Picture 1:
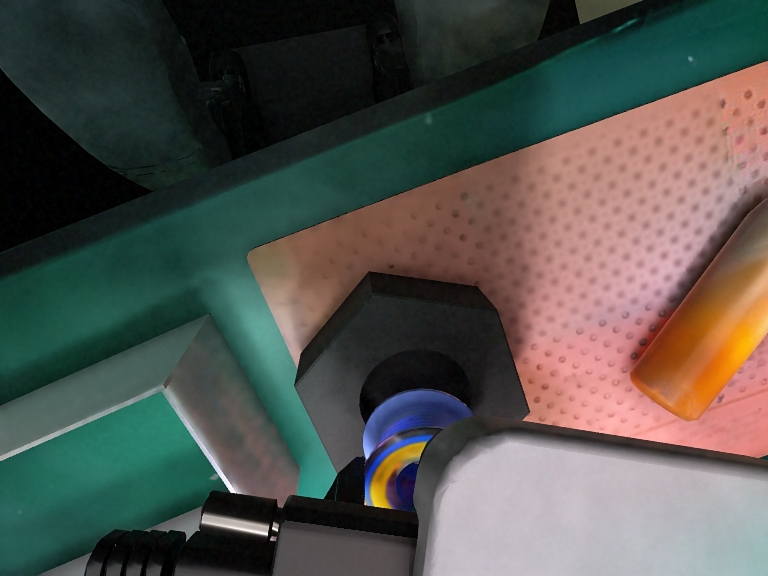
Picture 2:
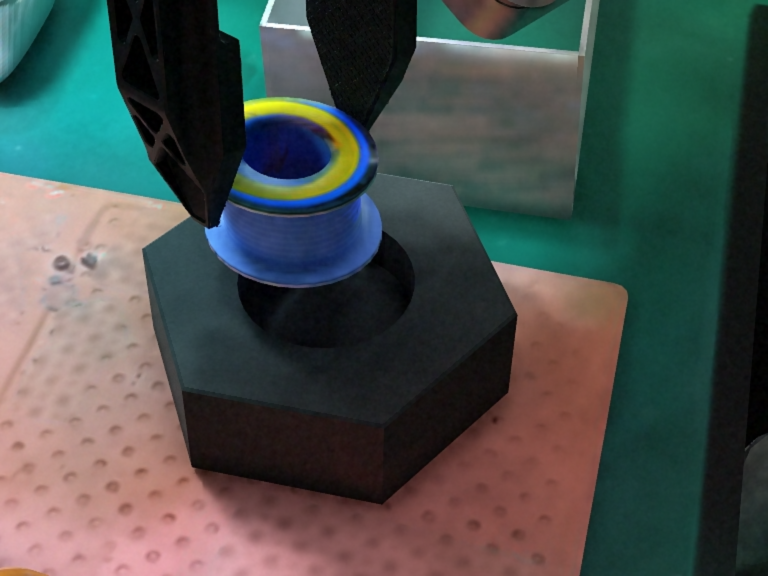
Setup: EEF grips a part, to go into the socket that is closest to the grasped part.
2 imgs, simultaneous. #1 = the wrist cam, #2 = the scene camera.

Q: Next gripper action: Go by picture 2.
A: Swing the part's tail end 5° left and 5° to the near side, pivoting on its leading end. Move the part 8 mm right and 5 mm to the near side. Then push it straight in.
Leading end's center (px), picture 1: [421, 440]
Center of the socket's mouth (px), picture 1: [415, 400]
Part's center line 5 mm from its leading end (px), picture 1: [422, 448]
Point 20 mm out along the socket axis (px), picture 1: [423, 429]
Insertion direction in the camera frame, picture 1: [-0.08, -0.30, 0.95]
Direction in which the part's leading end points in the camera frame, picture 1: [0.04, -0.29, 0.96]
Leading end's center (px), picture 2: [293, 227]
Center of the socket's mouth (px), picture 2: [326, 279]
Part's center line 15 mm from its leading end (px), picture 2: [296, 177]
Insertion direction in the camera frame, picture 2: [-0.02, 0.68, 0.73]
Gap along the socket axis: 13 mm
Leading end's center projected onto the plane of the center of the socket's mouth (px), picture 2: [295, 265]
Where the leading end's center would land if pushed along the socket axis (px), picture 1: [416, 420]
